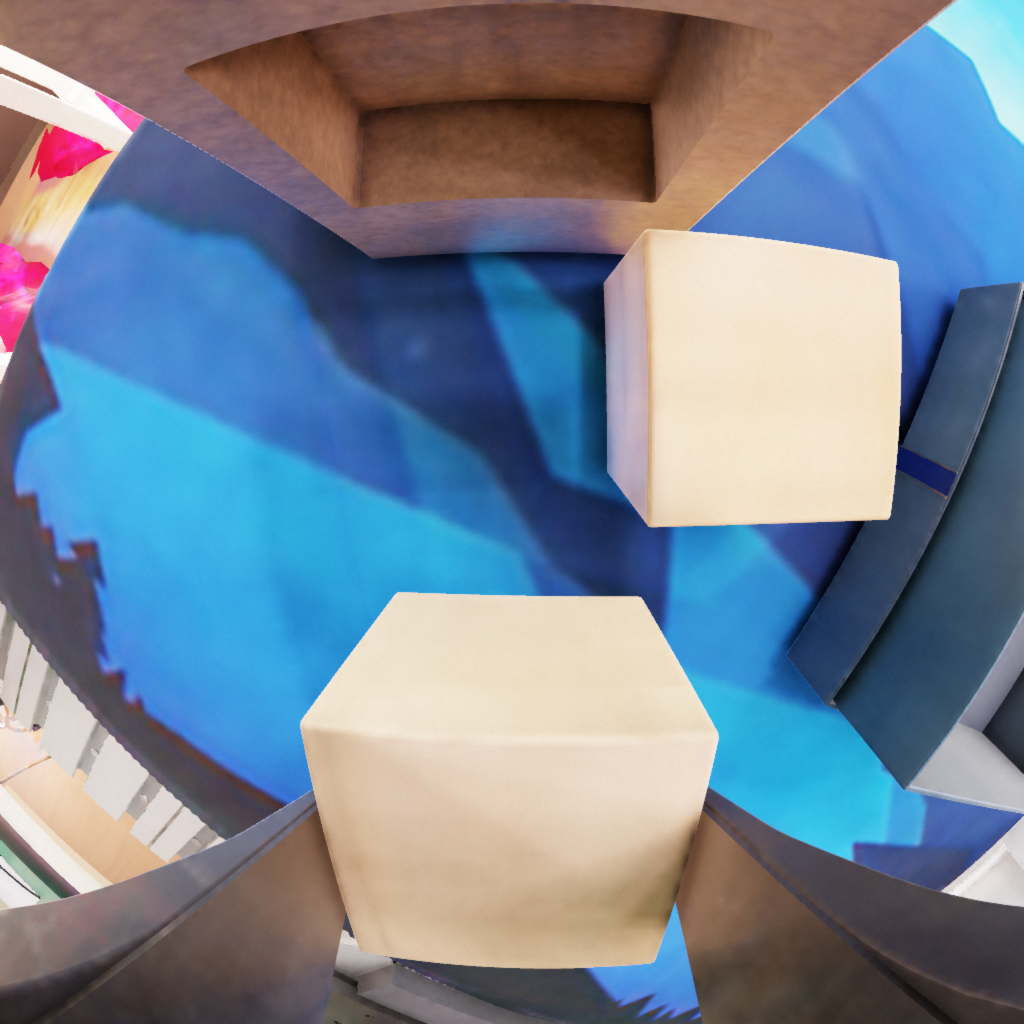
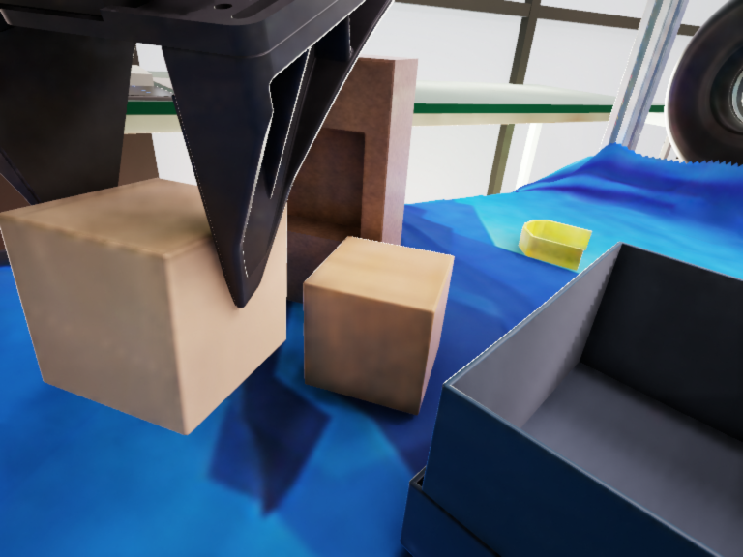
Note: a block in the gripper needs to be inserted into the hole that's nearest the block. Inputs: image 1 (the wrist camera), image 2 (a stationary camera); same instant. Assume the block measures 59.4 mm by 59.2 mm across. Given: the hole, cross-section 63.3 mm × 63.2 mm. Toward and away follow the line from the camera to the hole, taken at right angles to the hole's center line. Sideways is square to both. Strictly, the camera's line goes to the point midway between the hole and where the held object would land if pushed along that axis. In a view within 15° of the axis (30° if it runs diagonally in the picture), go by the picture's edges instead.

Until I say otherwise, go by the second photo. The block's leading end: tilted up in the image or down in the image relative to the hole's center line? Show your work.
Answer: Leading end at [223, 260]
50 mm back along its center line: [122, 314]
If it were straight, that would be at [125, 324]
The difference has a component of 10.3 px up in the image
At about 3.3 px/mm, that's 10.3 / 3.3 = 3.1 mm
Its tail end leans asin(3.1 / 50) = 4° that way, so its leading end points down in the image
Answer: down
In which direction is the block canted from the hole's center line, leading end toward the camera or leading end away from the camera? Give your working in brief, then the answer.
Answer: Leading end at [223, 260]
50 mm back along its center line: [122, 314]
If it were straight, that would be at [125, 324]
The difference has a component of 4.0 px toward the camera
At about 1.89 px/mm, that's 4.0 / 1.89 = 2.1 mm
Its tail end leans asin(2.1 / 50) = 2° that way, so its leading end points away from the camera
Answer: away
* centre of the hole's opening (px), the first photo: [488, 132]
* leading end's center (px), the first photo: [513, 647]
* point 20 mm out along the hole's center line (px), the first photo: [487, 254]
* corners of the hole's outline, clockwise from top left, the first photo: [179, 69], [778, 33], [655, 203], [354, 208]
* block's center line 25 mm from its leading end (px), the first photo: [512, 756]
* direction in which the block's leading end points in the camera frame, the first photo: [0.01, -0.98, -0.18]
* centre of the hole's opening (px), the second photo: [310, 183]
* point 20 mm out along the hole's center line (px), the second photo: [293, 193]
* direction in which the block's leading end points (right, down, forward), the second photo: [0.33, -0.37, 0.87]
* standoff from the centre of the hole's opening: 85.8 mm
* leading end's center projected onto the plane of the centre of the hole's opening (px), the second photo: [316, 200]
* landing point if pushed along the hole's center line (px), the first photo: [515, 155]
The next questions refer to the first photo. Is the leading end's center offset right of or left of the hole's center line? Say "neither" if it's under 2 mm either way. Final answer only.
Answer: right
